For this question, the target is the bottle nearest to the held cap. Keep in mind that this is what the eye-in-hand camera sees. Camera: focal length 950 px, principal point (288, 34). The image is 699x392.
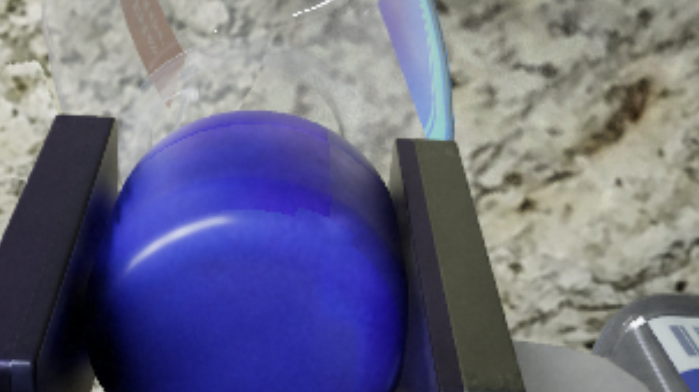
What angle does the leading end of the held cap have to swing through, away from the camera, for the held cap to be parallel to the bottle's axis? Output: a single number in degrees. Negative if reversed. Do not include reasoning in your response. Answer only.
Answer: 2.2
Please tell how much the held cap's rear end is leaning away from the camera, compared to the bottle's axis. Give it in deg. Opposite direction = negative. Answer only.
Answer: 2.2
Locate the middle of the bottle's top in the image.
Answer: (244, 168)
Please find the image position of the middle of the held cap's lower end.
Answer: (255, 239)
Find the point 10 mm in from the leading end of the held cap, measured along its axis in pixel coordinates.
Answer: (251, 293)
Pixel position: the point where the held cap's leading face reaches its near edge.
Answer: (265, 108)
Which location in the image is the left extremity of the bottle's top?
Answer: (124, 159)
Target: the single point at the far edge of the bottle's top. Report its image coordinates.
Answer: (237, 274)
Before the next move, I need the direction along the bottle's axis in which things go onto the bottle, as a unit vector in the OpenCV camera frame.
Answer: [0.00, -0.29, 0.96]
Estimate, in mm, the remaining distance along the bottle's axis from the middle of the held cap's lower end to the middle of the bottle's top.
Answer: 18.3 mm
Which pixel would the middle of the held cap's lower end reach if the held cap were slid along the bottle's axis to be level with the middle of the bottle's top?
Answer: (259, 167)
